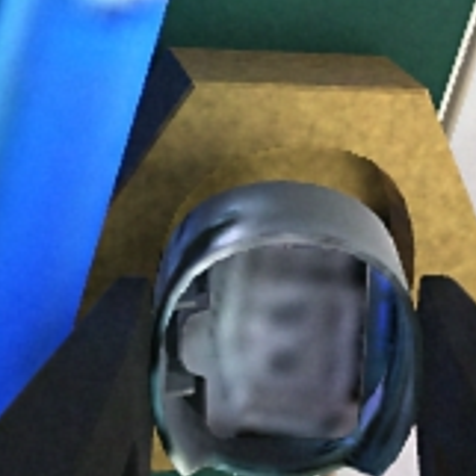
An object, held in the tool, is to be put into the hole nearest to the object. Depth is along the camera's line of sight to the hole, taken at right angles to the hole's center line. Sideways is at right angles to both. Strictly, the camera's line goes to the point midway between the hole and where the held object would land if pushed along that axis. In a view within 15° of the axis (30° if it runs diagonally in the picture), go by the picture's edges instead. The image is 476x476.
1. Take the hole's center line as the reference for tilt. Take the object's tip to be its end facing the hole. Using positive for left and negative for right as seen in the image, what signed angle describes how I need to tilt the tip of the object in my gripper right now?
11°

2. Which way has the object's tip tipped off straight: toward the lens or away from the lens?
Away from the lens, by 7°.

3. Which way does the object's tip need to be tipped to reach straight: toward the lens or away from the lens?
Toward the lens, by 7°.

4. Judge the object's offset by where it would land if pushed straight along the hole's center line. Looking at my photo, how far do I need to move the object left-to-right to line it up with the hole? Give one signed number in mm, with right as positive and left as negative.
+2.3 mm

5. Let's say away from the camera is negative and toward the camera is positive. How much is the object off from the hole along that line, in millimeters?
+5.3 mm

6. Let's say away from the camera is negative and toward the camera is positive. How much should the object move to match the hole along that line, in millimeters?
-5.3 mm

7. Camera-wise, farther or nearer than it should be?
Nearer
